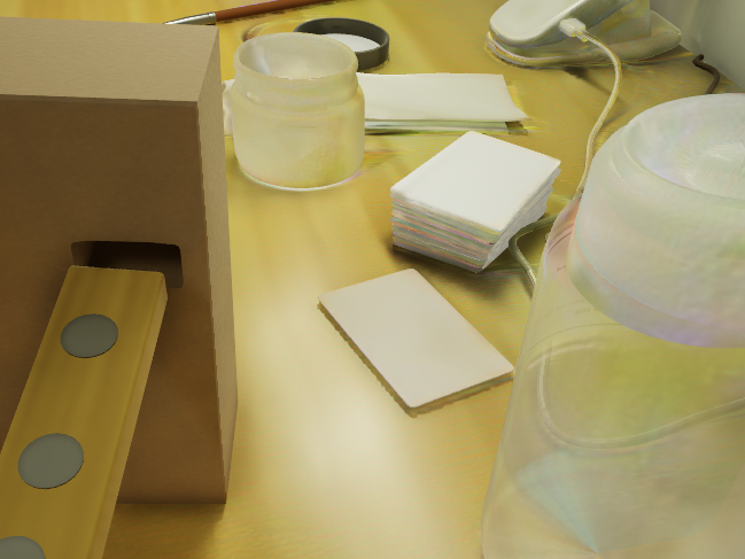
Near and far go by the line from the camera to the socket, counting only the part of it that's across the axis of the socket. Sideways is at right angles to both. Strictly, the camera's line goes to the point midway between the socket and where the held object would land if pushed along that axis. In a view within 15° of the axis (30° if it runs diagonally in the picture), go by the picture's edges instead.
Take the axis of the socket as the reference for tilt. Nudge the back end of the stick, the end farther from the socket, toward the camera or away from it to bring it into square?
Toward the camera

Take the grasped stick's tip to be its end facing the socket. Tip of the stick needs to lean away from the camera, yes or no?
Yes

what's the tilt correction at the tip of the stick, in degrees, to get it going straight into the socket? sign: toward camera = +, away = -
-10.6°
